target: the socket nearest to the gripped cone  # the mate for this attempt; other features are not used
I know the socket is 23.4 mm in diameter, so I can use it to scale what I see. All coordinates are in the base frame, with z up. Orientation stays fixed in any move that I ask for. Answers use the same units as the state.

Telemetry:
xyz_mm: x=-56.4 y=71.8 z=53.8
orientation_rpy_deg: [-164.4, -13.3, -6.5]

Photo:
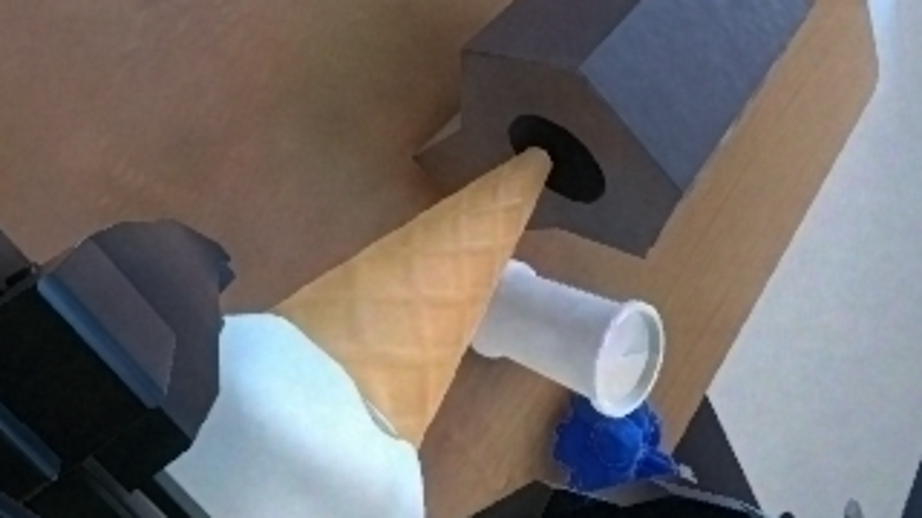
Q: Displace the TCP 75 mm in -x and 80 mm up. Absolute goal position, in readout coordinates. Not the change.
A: x=-131.4 y=71.8 z=133.8
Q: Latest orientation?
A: [-164.4, -13.3, -6.5]
